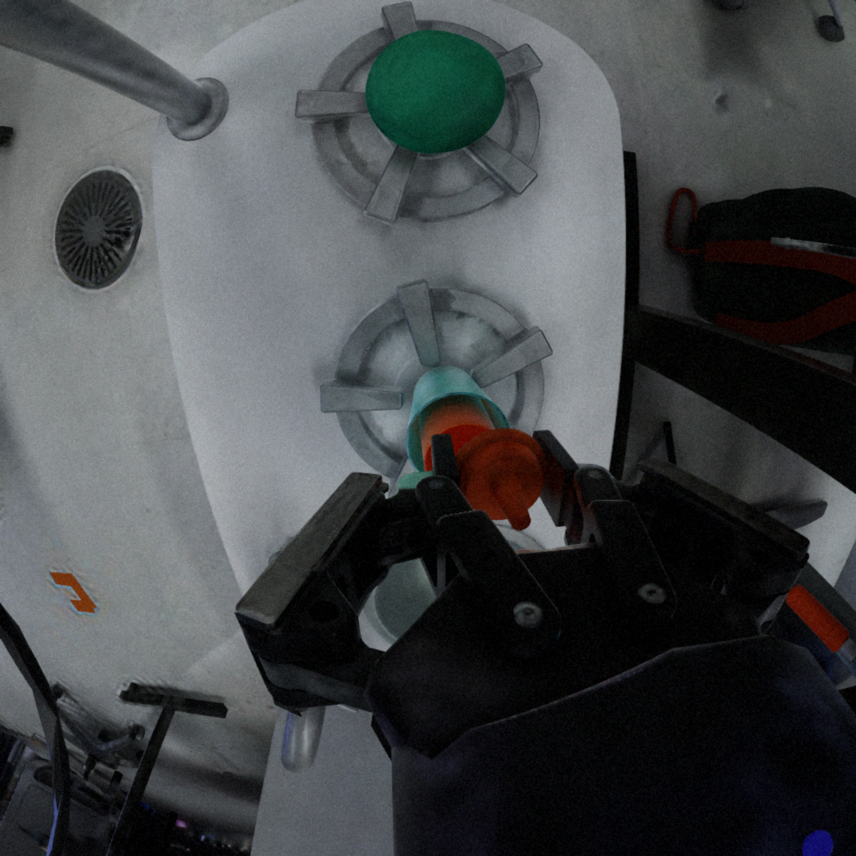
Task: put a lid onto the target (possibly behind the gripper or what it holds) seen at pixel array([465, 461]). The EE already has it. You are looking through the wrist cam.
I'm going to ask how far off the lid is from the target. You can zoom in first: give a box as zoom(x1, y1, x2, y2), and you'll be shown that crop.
zoom(390, 340, 620, 570)
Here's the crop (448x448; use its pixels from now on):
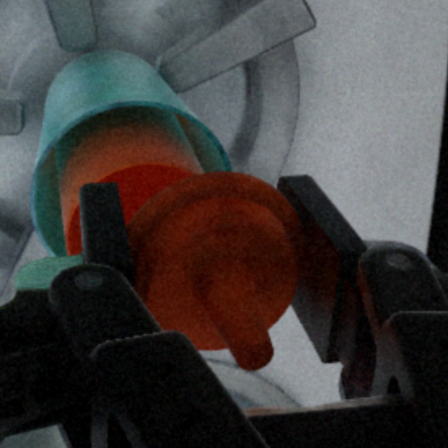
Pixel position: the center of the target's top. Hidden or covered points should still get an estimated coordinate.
(145, 236)
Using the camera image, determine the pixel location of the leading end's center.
(209, 256)
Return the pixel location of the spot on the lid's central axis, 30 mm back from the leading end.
(256, 357)
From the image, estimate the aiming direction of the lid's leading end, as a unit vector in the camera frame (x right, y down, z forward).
[-0.11, -0.44, 0.89]
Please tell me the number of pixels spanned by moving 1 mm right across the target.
4.6
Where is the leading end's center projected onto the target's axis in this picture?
(163, 301)
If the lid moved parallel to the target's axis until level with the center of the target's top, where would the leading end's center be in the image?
(185, 196)
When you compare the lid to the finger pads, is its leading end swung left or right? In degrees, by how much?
left, 4°
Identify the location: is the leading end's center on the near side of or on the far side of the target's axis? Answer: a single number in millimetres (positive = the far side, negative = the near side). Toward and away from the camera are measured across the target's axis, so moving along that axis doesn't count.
-6
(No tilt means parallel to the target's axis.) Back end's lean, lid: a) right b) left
a
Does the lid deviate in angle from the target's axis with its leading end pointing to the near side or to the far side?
near side
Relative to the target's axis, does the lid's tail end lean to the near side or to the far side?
far side
